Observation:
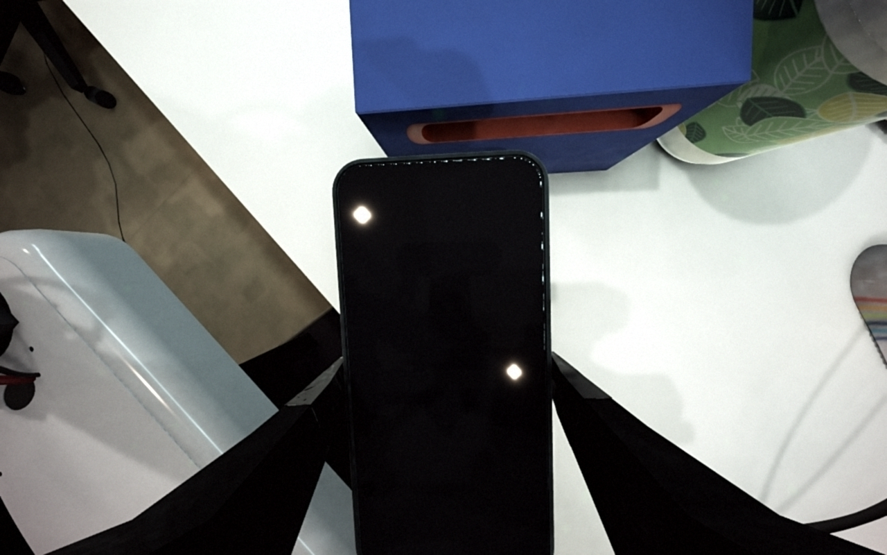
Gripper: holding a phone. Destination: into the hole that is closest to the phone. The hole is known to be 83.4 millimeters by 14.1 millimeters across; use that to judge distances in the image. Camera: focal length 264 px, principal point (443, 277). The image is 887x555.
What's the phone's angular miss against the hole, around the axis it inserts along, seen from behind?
1.8 degrees clockwise

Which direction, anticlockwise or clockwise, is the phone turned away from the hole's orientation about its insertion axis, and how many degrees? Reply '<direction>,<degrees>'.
clockwise,1.8

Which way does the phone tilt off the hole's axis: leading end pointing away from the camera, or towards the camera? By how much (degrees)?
Towards, 0.3°

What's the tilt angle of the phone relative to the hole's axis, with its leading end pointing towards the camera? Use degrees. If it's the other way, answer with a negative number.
0.3

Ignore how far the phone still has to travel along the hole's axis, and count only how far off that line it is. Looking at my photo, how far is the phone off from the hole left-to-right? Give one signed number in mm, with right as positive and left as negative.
-35.8 mm

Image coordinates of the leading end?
(437, 156)

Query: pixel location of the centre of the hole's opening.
(534, 126)

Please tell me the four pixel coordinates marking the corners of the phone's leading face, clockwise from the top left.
(345, 156), (530, 145), (523, 156), (355, 166)

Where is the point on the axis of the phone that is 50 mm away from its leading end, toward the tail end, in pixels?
(443, 288)

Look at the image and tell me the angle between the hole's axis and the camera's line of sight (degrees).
65.6°

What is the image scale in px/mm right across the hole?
2.9

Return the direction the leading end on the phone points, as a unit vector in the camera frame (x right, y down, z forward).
[-0.04, -1.00, -0.06]

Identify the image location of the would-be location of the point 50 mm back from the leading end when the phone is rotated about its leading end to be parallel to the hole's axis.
(442, 289)

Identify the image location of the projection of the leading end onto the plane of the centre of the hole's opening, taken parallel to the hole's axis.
(436, 132)
